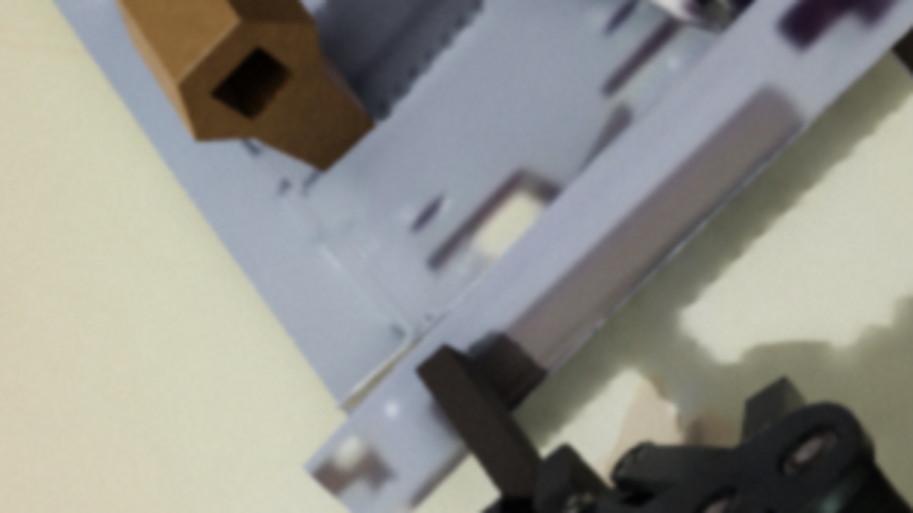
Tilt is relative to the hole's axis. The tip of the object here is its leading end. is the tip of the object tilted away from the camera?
yes

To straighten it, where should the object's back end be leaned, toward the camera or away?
It should be leaned away from the camera.

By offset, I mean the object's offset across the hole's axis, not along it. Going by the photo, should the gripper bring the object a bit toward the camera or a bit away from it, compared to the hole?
A bit toward the camera, 3.6 mm.

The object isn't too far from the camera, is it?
Yes, it is.
